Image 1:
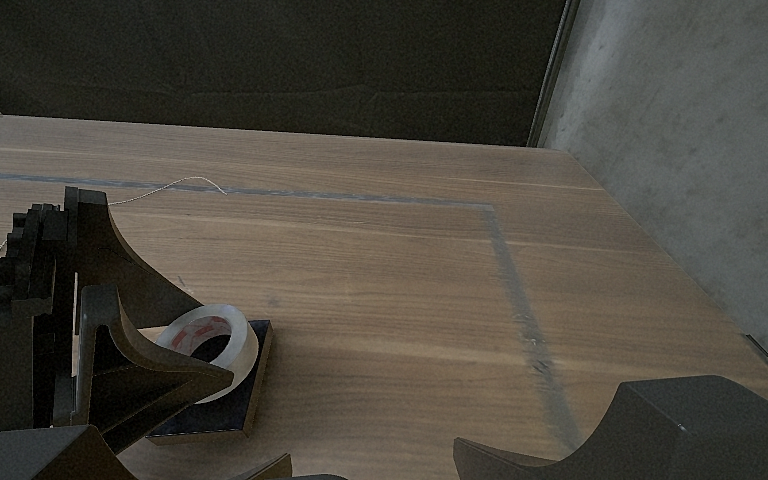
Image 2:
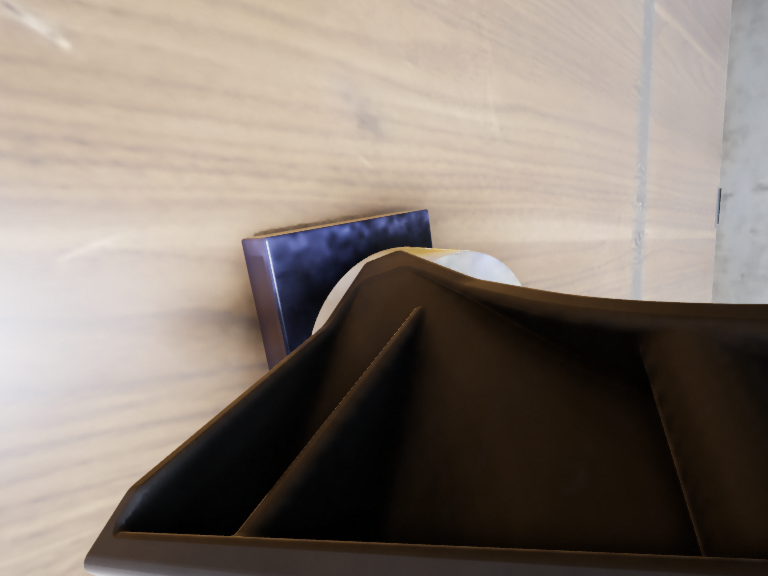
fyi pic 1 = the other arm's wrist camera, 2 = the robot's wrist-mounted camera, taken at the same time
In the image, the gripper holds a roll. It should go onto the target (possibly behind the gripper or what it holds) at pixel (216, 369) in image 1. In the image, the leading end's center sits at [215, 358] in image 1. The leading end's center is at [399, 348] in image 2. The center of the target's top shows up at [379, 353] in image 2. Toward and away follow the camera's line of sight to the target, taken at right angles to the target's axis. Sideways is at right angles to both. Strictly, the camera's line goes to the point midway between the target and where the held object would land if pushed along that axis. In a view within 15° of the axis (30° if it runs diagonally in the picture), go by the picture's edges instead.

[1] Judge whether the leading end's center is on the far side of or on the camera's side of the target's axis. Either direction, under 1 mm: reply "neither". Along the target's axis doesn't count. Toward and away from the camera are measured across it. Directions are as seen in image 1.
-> Far side
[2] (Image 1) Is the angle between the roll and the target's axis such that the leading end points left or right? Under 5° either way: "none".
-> none
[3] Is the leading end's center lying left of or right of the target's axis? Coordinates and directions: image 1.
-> Right
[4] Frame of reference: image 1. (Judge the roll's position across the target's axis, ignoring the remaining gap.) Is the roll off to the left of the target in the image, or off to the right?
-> It's off to the right.
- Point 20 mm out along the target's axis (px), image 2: [419, 366]
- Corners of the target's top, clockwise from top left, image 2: [262, 236], [429, 207], [455, 431], [321, 522]
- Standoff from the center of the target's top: 10.3 mm
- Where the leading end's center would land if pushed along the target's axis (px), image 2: [380, 343]
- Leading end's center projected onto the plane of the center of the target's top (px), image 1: [219, 364]
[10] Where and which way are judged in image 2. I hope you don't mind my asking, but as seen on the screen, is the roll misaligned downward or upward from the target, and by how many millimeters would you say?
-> Upward, 3.6 mm
